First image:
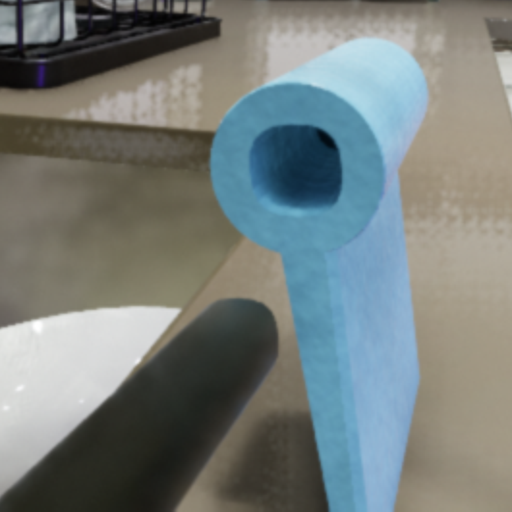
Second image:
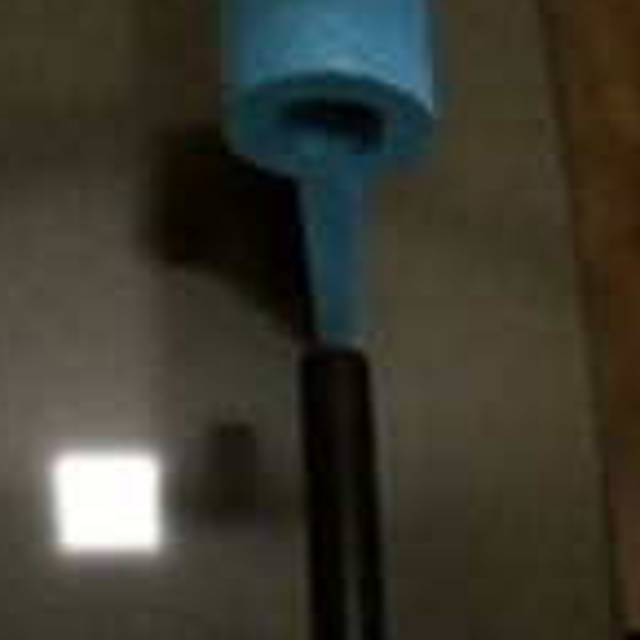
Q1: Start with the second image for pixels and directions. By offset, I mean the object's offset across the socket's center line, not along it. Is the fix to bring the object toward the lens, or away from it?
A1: Toward the lens, 10 mm.

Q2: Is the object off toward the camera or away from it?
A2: away

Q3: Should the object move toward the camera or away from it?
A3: toward

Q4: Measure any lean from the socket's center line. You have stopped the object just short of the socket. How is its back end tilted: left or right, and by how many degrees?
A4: Right, 2°

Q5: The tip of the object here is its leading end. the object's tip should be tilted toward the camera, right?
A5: yes

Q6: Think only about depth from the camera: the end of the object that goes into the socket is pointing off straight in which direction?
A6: Away from the camera
